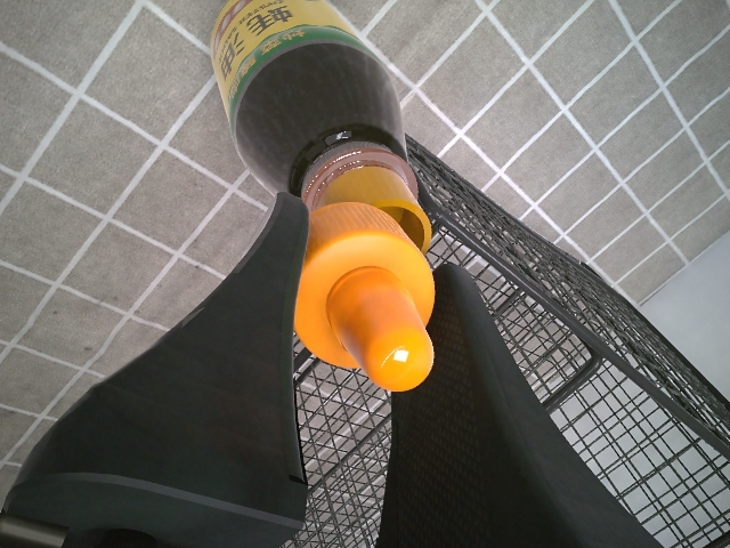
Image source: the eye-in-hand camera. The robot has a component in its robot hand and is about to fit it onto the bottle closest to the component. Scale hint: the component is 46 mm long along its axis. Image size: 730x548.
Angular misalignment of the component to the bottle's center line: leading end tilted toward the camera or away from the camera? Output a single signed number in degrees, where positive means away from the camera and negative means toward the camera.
18

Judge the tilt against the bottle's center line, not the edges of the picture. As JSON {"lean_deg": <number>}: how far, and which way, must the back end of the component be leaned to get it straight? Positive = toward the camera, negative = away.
{"lean_deg": -18}

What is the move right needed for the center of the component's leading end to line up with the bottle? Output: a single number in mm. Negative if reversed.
10

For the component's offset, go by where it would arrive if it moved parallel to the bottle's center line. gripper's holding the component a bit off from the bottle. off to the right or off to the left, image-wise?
to the left
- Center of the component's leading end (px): [344, 270]
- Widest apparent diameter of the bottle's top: 106 px
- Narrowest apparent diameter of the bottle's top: 80 px
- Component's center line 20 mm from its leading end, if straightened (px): [370, 330]
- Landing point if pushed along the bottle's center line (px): [338, 255]
